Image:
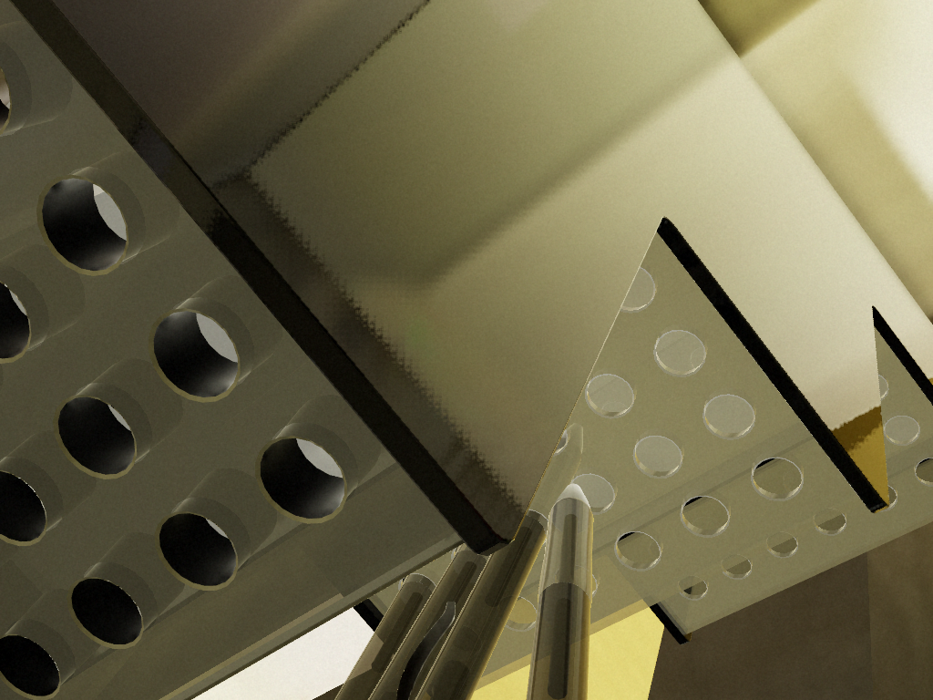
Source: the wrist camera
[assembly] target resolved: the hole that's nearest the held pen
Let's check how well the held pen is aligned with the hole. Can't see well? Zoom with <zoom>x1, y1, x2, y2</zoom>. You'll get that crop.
<zoom>510, 410, 650, 550</zoom>
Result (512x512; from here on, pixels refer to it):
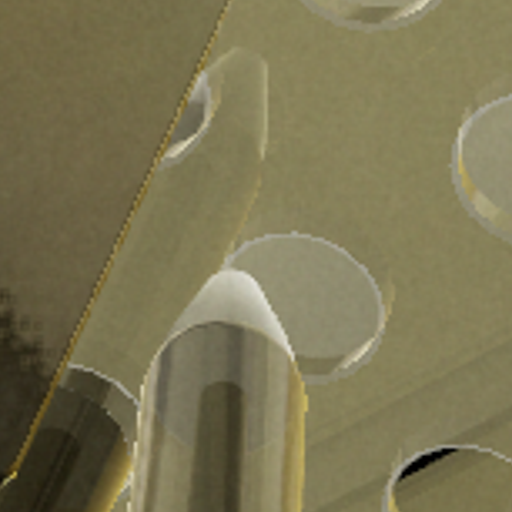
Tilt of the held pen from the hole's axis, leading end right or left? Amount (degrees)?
8° left
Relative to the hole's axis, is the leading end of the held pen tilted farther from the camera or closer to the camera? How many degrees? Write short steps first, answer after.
If it were straight, the held pen would be seen about 33° from end-on
It's seen about 25° from end-on
Its back end leans 33 - 25 = 8° closer to the camera, so its leading end points farther from the camera
So: 8° farther
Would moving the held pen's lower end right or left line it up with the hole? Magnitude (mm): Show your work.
Leading end at [232, 288], hole at [298, 308]
Gap along the axis ≈ 2.3 mm
Pushed straight in, it lands at [239, 272]
Its miss has a component of 68.3 px left
Scale that way ≈ 14.84 px/mm
Offset = 68.3 / 14.84 = 4.6 mm
So: 4.6 mm right
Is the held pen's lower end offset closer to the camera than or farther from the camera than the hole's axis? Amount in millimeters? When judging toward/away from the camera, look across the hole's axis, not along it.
0.8 mm closer
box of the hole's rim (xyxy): [220, 237, 378, 378]
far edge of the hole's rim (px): [272, 370]
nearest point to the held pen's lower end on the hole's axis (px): [291, 325]
